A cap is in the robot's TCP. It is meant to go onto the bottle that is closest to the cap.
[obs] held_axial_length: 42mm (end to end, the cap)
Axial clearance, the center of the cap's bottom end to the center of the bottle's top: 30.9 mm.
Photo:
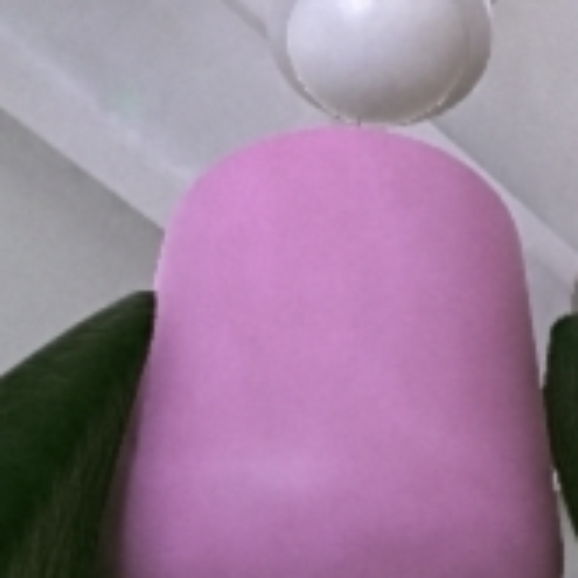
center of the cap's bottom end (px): [343, 266]
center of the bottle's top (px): [371, 87]
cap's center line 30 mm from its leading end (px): [331, 538]
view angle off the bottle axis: 36 degrees
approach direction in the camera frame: [0.08, -0.54, 0.84]
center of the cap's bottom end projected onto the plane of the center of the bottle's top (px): [369, 89]
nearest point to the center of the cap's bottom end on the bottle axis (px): [345, 263]
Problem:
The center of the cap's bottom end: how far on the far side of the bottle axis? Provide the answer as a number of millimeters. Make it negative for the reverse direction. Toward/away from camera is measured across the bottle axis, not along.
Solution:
0
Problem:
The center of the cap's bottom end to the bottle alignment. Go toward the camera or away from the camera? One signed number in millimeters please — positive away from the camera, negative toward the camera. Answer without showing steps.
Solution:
0
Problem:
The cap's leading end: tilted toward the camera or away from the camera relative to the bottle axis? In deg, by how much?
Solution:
away, 1 degree
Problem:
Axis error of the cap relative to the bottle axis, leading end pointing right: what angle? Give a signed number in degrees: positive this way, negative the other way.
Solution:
-4
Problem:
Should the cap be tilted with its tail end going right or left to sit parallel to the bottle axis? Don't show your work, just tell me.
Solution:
left
